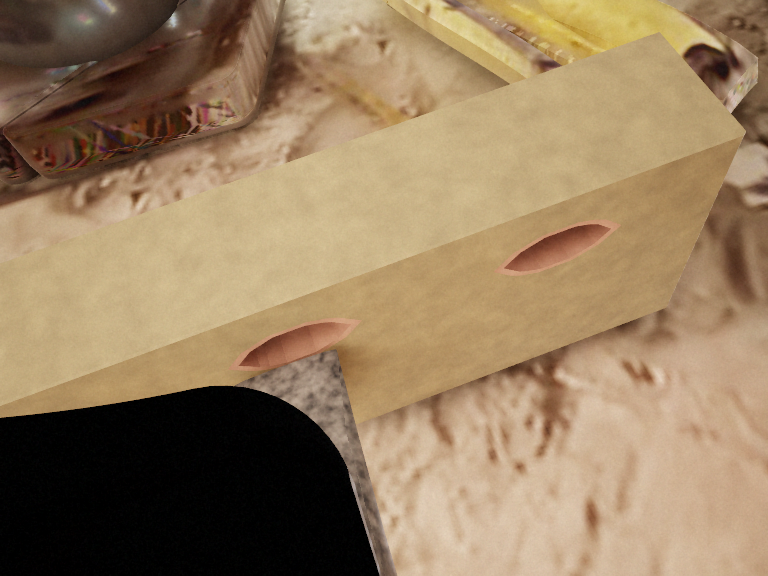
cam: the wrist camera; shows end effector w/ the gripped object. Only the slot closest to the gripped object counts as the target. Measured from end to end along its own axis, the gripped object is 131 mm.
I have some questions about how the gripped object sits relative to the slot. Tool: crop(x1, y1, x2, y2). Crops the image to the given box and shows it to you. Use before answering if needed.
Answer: crop(150, 250, 420, 520)
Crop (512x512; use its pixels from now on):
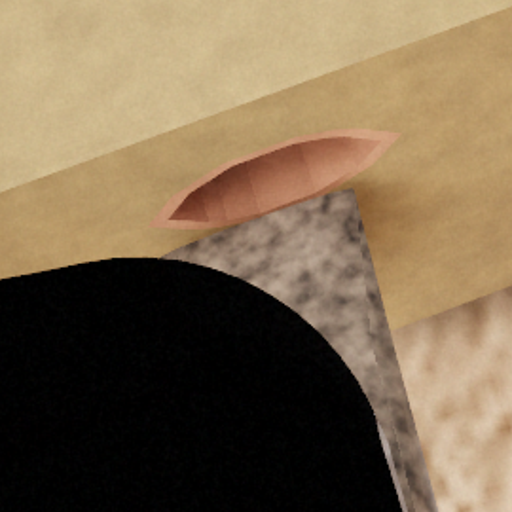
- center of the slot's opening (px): [275, 180]
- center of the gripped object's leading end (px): [256, 222]
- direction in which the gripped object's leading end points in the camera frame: [-0.31, -0.78, 0.55]
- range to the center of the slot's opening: 15.3 cm
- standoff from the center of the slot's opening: 1.8 mm
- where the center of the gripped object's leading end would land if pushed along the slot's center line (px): [252, 209]
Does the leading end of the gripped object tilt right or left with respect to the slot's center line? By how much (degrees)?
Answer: right, 1°
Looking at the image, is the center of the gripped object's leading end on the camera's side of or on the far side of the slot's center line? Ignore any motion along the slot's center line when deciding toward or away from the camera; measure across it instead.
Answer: far side
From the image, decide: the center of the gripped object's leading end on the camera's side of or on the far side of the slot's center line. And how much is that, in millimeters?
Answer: far side, 5.1 mm
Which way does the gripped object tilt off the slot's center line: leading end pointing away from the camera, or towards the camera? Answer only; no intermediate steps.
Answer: away
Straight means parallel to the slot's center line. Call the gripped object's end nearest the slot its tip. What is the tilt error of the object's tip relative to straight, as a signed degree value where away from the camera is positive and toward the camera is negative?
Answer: +2°
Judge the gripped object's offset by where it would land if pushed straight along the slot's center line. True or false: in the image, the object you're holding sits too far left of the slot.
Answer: True
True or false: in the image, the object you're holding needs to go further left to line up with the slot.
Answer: False
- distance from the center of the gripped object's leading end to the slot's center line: 6.2 mm
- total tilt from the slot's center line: 2°
